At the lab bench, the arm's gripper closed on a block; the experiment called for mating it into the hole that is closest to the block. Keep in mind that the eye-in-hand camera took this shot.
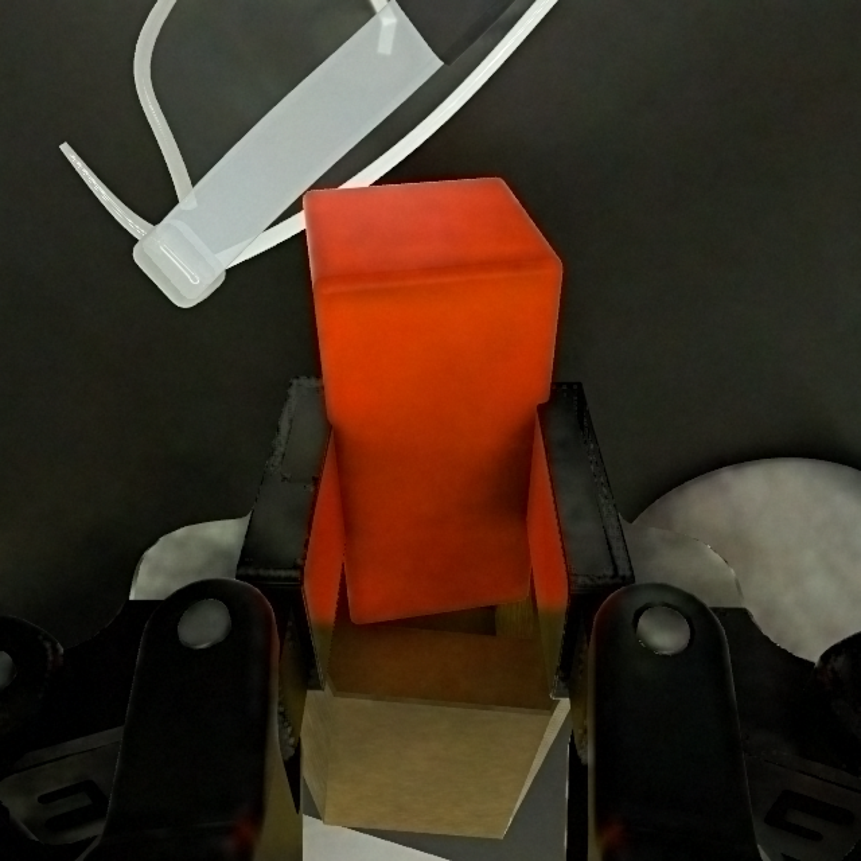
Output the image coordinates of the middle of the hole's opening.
[445, 560]

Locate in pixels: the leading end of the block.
[426, 549]

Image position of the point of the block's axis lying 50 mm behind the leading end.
[422, 298]

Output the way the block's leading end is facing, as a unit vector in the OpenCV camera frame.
[0.01, 0.79, 0.61]

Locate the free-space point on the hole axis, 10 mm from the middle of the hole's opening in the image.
[453, 521]

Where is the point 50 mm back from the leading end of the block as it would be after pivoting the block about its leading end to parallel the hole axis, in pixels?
[469, 302]

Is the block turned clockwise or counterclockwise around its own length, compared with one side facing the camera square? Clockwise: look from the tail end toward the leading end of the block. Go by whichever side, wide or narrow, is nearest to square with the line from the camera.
Counterclockwise

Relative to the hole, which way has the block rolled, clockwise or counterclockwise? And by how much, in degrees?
Counterclockwise, 11°

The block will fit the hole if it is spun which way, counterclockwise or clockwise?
clockwise

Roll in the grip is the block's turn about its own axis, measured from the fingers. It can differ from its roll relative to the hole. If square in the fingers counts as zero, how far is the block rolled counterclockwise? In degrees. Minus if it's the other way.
11
